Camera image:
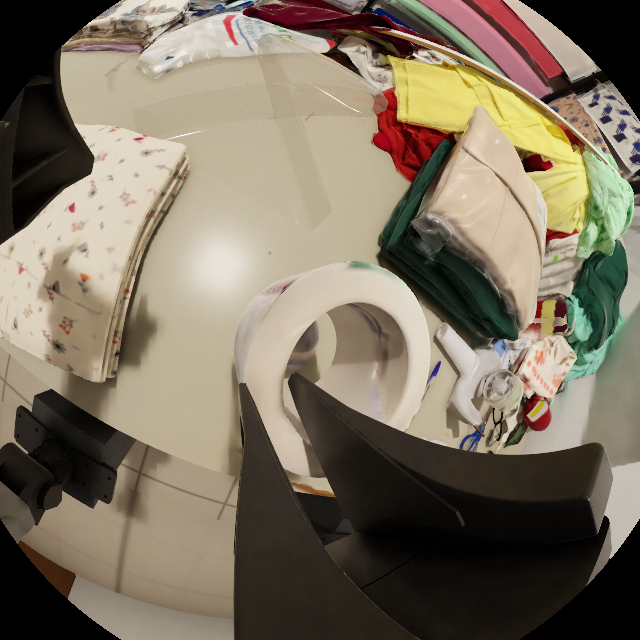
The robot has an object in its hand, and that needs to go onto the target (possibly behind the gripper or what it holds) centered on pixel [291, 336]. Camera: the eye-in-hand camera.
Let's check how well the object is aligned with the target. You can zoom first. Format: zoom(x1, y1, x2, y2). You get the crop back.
zoom(190, 250, 400, 460)
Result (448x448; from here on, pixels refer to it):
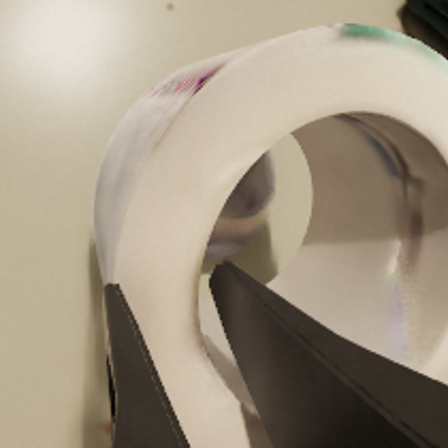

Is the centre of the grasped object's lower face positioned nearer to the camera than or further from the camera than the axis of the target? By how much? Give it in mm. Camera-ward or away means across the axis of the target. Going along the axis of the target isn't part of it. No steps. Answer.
5.4 mm nearer

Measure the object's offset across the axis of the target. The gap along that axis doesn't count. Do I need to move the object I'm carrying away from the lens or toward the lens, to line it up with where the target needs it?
I need to move it away from the lens.

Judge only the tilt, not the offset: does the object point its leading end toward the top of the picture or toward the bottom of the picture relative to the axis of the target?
Up

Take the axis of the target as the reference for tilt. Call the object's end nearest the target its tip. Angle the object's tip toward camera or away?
away
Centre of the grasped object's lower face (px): (230, 206)
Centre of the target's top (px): (215, 183)
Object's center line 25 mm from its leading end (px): (251, 218)
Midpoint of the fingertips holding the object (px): (160, 282)
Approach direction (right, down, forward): [-0.37, 0.03, 0.93]
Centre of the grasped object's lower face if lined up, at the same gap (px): (246, 186)
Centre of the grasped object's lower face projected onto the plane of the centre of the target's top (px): (202, 200)
